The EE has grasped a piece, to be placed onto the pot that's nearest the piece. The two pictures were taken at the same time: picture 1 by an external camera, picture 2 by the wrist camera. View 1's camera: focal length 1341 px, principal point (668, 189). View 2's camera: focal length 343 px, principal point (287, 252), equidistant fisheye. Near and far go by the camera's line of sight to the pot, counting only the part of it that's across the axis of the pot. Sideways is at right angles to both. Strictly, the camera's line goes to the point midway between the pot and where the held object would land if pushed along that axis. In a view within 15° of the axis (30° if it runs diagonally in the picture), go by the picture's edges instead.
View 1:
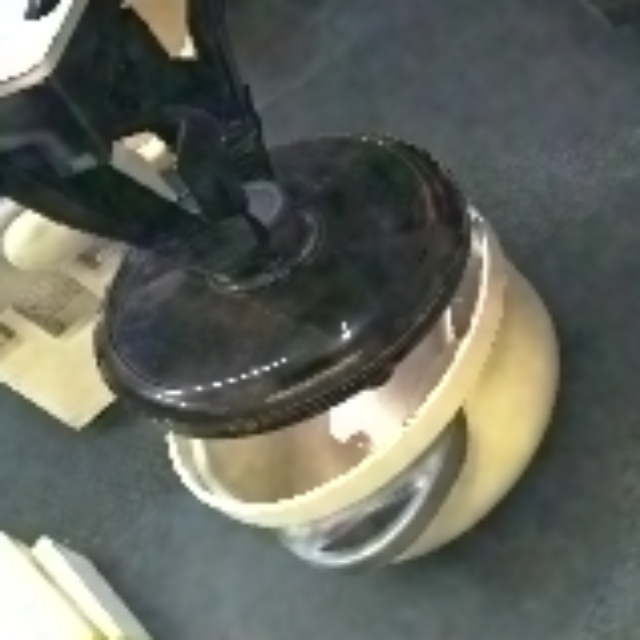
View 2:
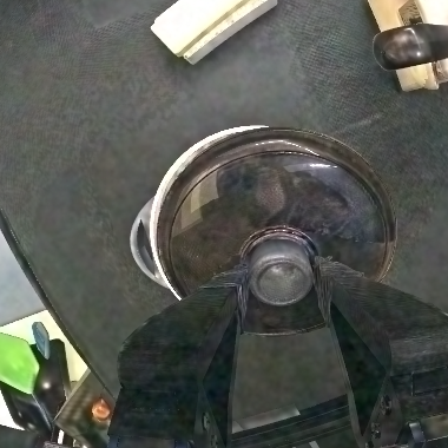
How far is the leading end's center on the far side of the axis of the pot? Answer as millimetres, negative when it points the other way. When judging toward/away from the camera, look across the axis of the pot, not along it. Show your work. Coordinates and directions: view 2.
View 2: leading end at (278, 245), pot at (256, 239)
View 1: leading end at (288, 279), pot at (323, 330)
Let g be the gap along the axis, d the offset away from view 2's camera, and s the offset to the right in view 2
s ≈ 10.8 mm
In view 2 it looks 1.5 mm out along the axis: 0.3 g + 0.95 d - 0.1 s = 1.5
In view 1 it looks 17.8 mm out along the axis: 0.8 g - 0.36 d + 0.48 s = 17.8
Solving: g = 14.9 mm, d = -2.0 mm
Answer: -2.0
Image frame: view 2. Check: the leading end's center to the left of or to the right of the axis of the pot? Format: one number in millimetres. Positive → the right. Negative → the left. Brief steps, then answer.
Leading end at (278, 245), pot at (256, 239)
Gap along the axis ≈ 14.8 mm
Pushed straight on, it lands at (277, 236)
Its miss has a component of 20.8 px to the right
Scale that way ≈ 1.92 px/mm
Offset = 20.8 / 1.92 = 10.8 mm
Answer: +10.8
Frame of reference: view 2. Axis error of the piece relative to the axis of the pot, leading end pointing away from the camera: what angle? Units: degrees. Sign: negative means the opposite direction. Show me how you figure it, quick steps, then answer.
If it were straight, the piece would be seen about 18° from end-on
It's seen about 32° from end-on
Its tail end leans 32 - 18 = 14° further from the camera, so its leading end points nearer to the camera
Answer: -14
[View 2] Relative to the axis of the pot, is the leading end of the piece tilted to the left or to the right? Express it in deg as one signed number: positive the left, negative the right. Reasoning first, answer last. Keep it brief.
Leading end at (278, 245)
30 mm back along its center line: (282, 284)
If it were straight, that would be at (279, 268)
The difference has a component of 3.3 px to the right
At about 2.49 px/mm, that's 3.3 / 2.49 = 1.3 mm
Its tail end leans asin(1.3 / 30) = 2° that way, so its leading end points to the left
Answer: +2
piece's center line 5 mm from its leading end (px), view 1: (281, 268)
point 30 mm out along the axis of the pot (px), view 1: (258, 275)
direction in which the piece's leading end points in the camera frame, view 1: [0.23, 0.70, 0.67]
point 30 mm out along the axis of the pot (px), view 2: (254, 259)
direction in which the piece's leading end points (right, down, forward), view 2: [-0.08, -0.55, 0.83]
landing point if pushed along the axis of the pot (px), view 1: (319, 305)
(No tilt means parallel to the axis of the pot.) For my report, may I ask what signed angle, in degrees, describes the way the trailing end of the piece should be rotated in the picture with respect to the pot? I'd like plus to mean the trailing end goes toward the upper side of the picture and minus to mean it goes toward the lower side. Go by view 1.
-13°
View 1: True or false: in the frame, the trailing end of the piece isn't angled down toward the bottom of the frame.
True
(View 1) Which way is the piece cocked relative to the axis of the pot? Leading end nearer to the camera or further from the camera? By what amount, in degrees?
6° further
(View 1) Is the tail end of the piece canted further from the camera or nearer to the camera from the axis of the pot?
nearer
